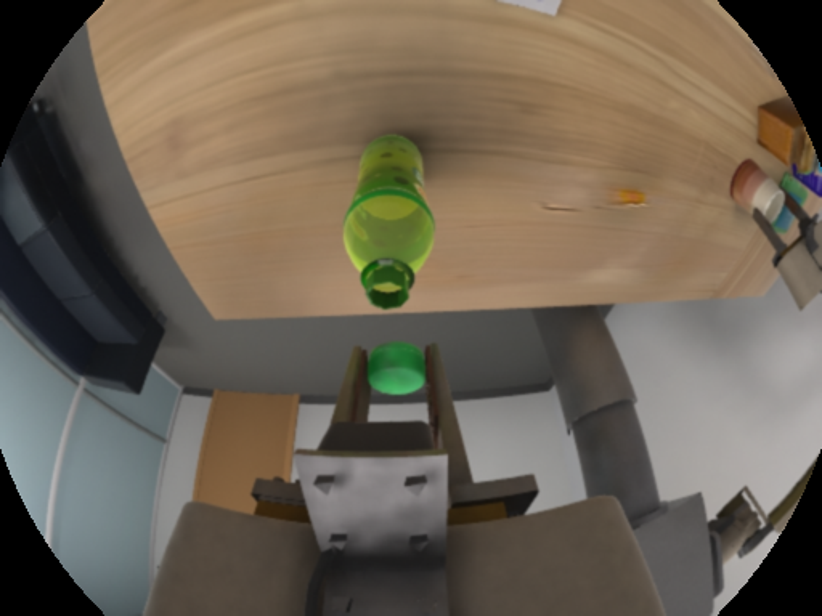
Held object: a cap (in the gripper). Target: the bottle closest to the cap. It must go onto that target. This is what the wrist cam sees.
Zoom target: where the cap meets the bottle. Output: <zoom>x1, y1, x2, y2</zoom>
<zoom>300, 250, 470, 420</zoom>
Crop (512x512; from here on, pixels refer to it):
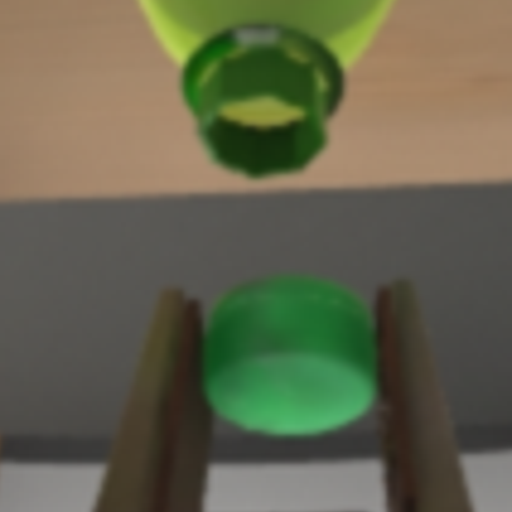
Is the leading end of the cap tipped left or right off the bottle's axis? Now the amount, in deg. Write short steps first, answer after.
Leading end at (290, 324)
10 mm back along its center line: (290, 372)
If it were straight, that would be at (291, 373)
The difference has a component of 1.0 px left
At about 5.81 px/mm, that's 1.0 / 5.81 = 0.2 mm
Its rear end leans asin(0.2 / 10) = 1° that way, so its leading end points right
Answer: right, 1°
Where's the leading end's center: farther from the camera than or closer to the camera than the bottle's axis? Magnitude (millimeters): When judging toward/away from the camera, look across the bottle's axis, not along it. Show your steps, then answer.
Leading end at (290, 324), bottle at (262, 137)
Gap along the axis ≈ 32.1 mm
Pushed straight on, it lands at (289, 184)
Its miss has a component of 46.9 px farther from the camera
Scale that way ≈ 3.38 px/mm
Offset = 46.9 / 3.38 = 13.9 mm
Answer: farther, 13.9 mm
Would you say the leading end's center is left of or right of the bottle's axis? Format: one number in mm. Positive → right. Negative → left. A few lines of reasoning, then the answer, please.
Leading end at (290, 324), bottle at (262, 137)
Gap along the axis ≈ 32.1 mm
Pushed straight on, it lands at (289, 184)
Its miss has a component of 27.1 px right
Scale that way ≈ 5.17 px/mm
Offset = 27.1 / 5.17 = 5.2 mm
Answer: 5.2
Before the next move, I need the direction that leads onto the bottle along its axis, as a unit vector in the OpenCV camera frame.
[-0.04, -0.77, 0.64]
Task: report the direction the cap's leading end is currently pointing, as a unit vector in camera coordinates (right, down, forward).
[-0.02, -0.73, 0.69]
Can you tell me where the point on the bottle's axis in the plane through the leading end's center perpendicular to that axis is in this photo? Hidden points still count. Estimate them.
(259, 281)
